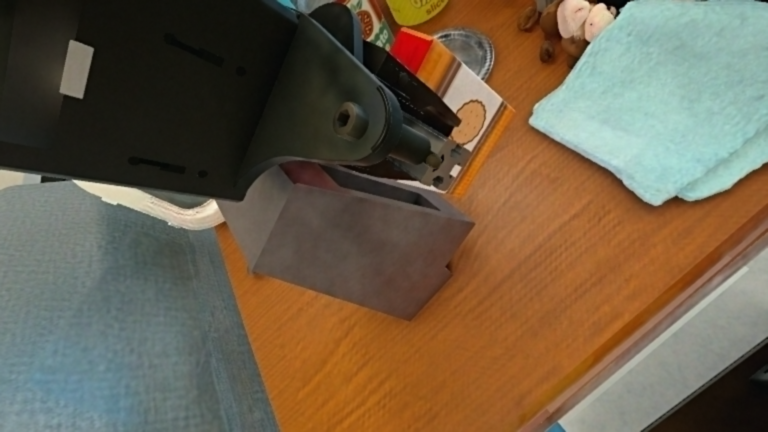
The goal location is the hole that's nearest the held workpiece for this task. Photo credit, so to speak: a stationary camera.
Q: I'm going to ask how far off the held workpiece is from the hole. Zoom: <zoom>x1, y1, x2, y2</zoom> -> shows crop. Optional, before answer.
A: <zoom>260, 40, 560, 340</zoom>
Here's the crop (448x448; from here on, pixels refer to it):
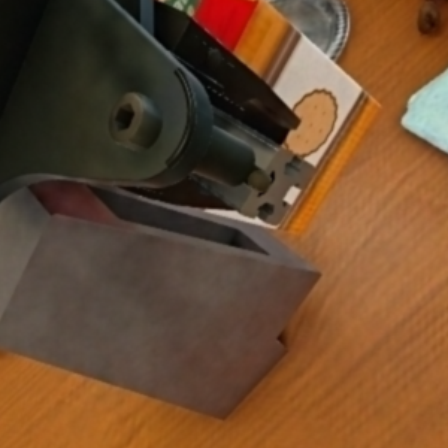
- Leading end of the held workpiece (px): [224, 207]
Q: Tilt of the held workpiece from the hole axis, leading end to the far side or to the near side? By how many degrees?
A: Far side, 1 degree
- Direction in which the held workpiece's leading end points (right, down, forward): [-0.46, 0.83, 0.32]
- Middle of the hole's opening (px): [192, 225]
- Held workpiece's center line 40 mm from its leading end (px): [296, 81]
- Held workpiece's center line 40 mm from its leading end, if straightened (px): [300, 84]
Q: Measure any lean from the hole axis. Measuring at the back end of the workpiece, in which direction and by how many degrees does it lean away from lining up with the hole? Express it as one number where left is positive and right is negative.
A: +2°
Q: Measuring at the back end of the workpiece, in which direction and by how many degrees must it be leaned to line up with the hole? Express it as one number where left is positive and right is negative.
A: -2°
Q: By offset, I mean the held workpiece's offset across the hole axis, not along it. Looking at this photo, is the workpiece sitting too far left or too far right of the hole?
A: It's sitting too far right.
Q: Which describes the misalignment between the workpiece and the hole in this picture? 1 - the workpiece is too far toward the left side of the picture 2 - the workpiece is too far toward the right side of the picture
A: 2
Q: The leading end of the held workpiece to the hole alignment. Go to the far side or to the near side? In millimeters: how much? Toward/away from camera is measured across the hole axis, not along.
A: Far side, 1 mm
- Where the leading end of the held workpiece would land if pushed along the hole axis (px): [207, 235]
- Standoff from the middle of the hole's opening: 10 mm
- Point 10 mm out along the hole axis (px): [208, 197]
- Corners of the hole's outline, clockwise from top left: [84, 183], [238, 229], [271, 256], [118, 219]
